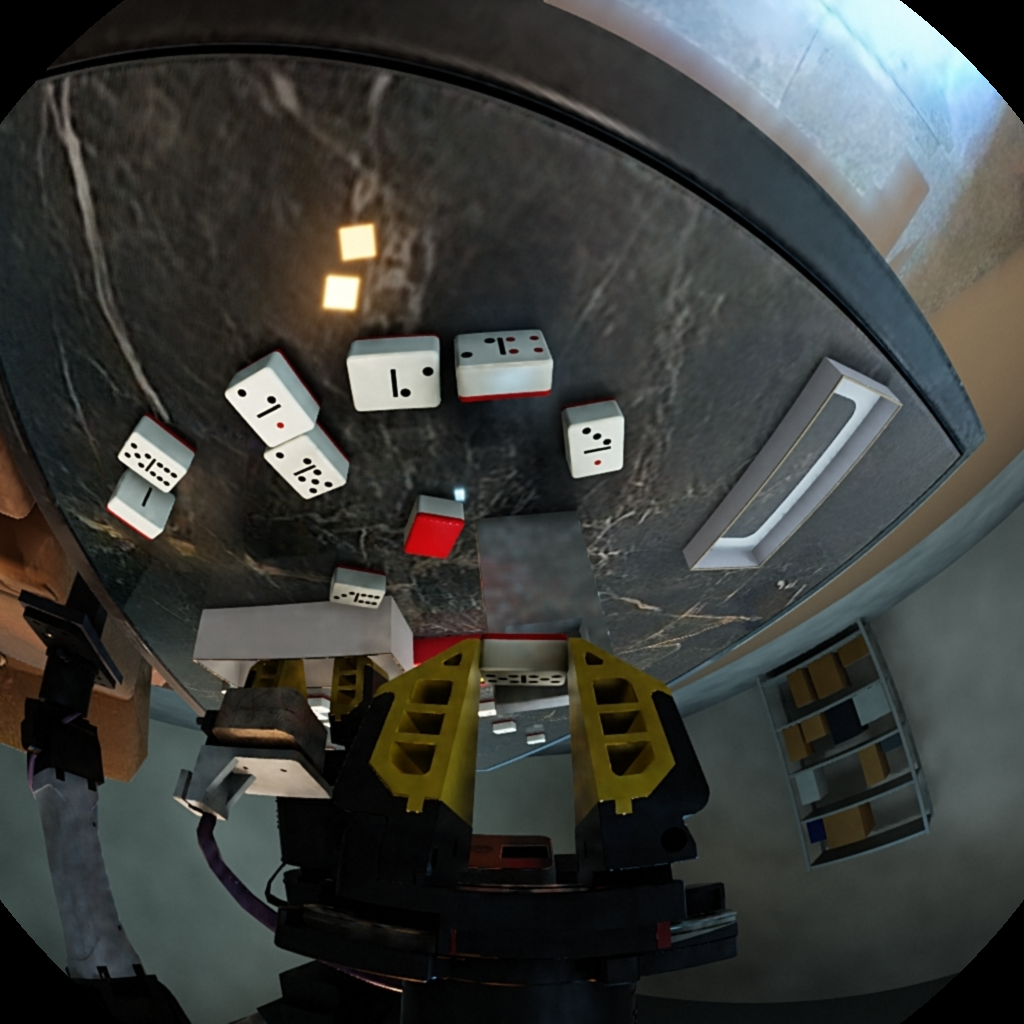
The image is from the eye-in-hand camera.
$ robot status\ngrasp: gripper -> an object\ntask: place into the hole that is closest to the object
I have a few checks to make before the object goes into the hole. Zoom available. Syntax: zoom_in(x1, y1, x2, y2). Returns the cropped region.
zoom_in(400, 550, 640, 790)
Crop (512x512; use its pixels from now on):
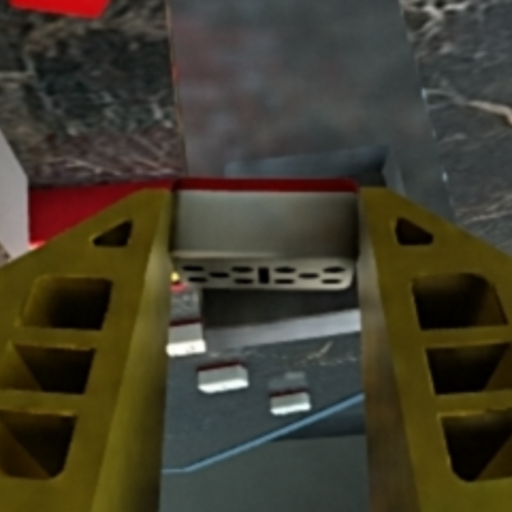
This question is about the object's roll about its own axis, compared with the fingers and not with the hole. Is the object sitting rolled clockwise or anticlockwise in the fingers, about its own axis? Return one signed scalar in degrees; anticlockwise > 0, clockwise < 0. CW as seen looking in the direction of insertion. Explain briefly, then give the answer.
Across its leading end, its midline runs from (182, 251) to (349, 253)
Square in the fingers, that would run from (182, 252) to (349, 252)
So it's rolled about 1° clockwise
So: -1
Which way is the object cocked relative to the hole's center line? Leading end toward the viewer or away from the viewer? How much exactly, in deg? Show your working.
Leading end at (265, 253)
20 mm back along its center line: (263, 220)
If it were straight, that would be at (272, 211)
The difference has a component of 9.9 px toward the viewer
At about 6.02 px/mm, that's 9.9 / 6.02 = 1.6 mm
Its back end leans asin(1.6 / 20) = 5° that way, so its leading end points away from the viewer
So: 5 degrees away
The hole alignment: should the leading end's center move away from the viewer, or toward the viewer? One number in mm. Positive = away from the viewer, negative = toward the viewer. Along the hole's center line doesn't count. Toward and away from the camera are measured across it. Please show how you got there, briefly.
Leading end at (265, 253), hole at (317, 195)
Gap along the axis ≈ 10.3 mm
Pushed straight in, it lands at (262, 271)
Its miss has a component of 85.4 px toward the viewer
Scale that way ≈ 4.98 px/mm
Offset = 85.4 / 4.98 = 17.1 mm
So: 17.1
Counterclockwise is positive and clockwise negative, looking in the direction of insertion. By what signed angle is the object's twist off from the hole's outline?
-9°
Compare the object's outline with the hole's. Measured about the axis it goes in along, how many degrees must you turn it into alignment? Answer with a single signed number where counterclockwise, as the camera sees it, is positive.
+9 degrees
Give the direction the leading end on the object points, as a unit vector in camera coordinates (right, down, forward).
[0.04, 0.58, 0.82]
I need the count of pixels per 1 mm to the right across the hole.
5.3
